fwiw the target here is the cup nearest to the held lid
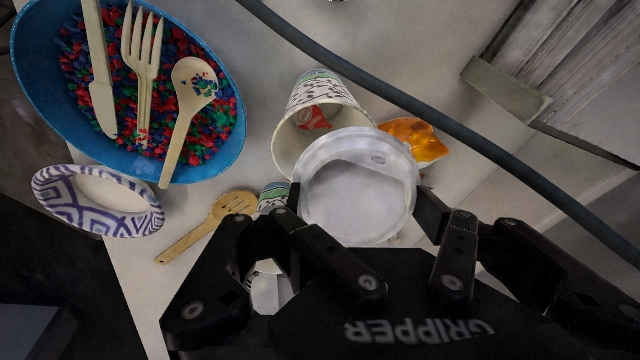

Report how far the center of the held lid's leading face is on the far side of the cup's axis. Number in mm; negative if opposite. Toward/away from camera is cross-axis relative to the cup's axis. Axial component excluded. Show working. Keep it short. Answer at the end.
Leading end at (354, 190), cup at (326, 151)
Gap along the axis ≈ 40.0 mm
Pushed straight on, it lands at (346, 156)
Its miss has a component of 8.6 px further from the camera
Scale that way ≈ 0.97 px/mm
Offset = 8.6 / 0.97 = 8.9 mm
=> 8.9
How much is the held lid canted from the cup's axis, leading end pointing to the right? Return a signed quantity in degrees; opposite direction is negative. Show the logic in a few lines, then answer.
Leading end at (354, 190)
10 mm back along its center line: (356, 197)
If it were straight, that would be at (356, 200)
The difference has a component of 0.4 px to the left
At about 1.48 px/mm, that's 0.4 / 1.48 = 0.3 mm
Its back end leans asin(0.3 / 10) = 2° that way, so its leading end points to the right
=> 2
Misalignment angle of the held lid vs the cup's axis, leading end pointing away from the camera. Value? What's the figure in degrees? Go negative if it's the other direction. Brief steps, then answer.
Leading end at (354, 190)
10 mm back along its center line: (356, 197)
If it were straight, that would be at (356, 200)
The difference has a component of 3.1 px nearer to the camera
At about 0.98 px/mm, that's 3.1 / 0.98 = 3.2 mm
Its back end leans asin(3.2 / 10) = 19° that way, so its leading end points further from the camera
=> 19
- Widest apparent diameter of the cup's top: 110 px
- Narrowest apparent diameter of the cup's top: 89 px
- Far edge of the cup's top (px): (334, 189)
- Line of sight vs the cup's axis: 36°
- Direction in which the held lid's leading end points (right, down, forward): [0.03, -0.42, 0.91]
